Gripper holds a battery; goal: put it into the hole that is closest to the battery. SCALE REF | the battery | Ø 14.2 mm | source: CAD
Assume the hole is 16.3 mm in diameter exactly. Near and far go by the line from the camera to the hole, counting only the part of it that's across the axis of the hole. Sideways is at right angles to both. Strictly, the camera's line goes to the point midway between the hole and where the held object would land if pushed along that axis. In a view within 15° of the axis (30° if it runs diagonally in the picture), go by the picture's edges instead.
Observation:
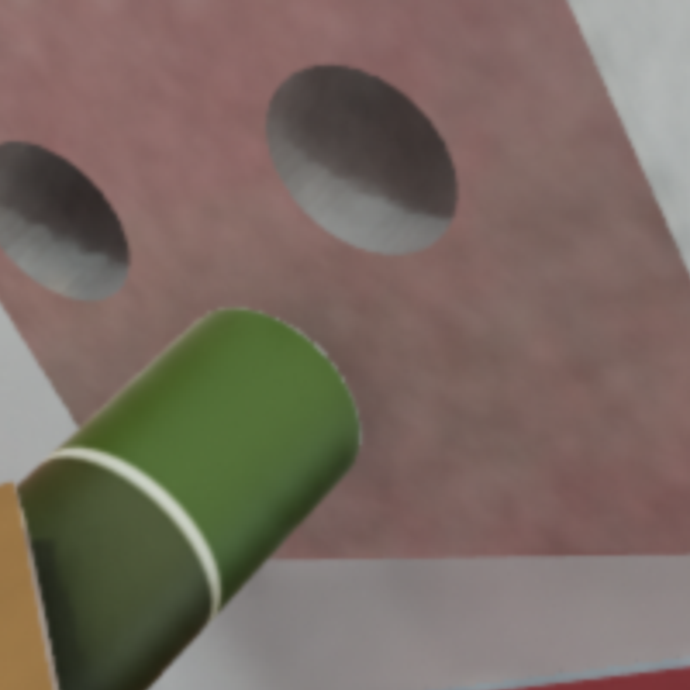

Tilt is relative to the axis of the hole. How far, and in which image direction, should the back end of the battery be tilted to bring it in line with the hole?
3° to the right
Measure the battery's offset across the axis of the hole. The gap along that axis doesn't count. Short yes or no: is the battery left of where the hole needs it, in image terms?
No
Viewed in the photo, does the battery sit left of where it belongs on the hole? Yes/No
No
